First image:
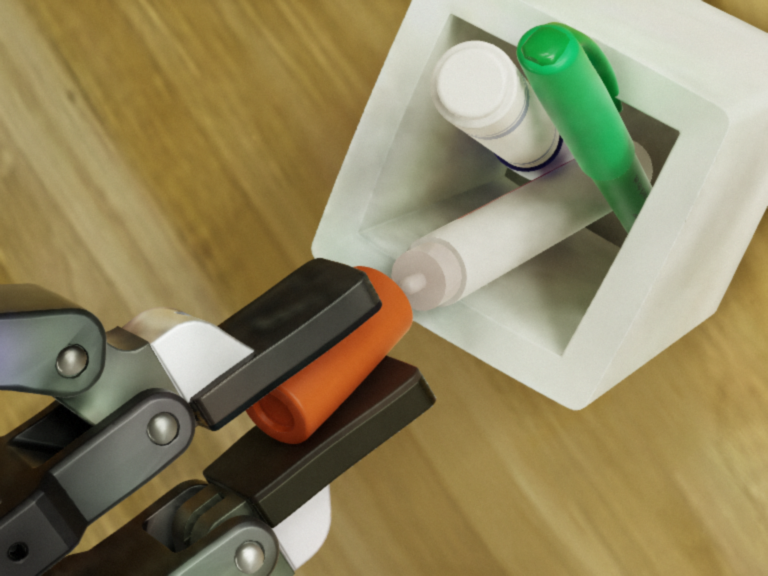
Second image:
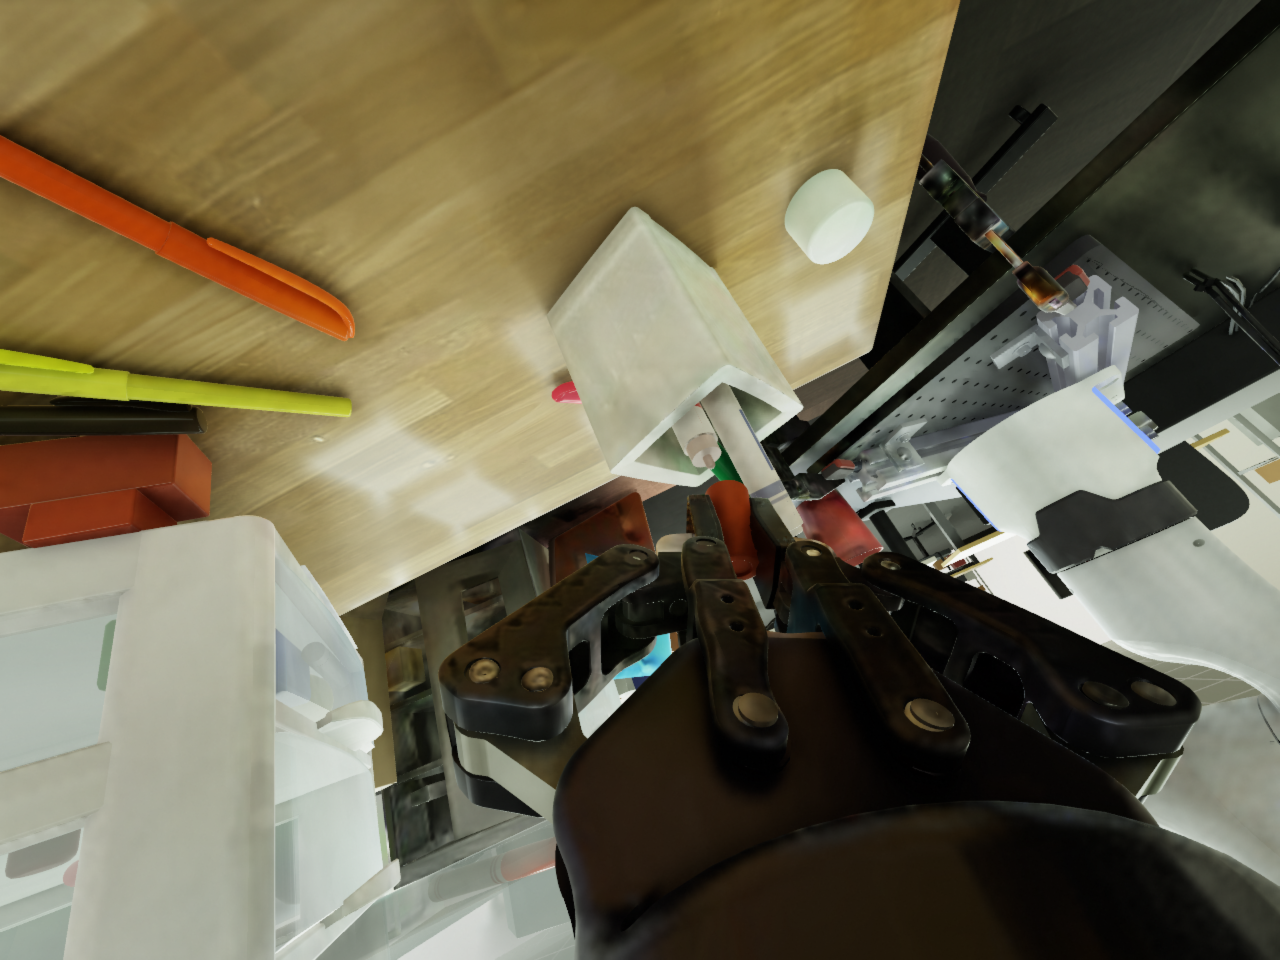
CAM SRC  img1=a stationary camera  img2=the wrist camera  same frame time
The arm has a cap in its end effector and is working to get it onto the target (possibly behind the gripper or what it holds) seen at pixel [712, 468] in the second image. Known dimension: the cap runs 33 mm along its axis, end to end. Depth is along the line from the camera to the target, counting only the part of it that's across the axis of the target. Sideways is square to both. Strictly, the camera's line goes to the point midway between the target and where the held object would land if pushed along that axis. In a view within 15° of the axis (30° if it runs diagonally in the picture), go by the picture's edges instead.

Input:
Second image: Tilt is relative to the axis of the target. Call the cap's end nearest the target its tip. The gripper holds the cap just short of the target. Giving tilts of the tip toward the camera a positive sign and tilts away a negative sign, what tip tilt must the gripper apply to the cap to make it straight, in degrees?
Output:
+26°
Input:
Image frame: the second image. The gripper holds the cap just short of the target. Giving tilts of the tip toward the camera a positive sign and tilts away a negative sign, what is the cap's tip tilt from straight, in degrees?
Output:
-26°
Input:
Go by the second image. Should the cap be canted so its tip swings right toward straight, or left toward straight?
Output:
Left
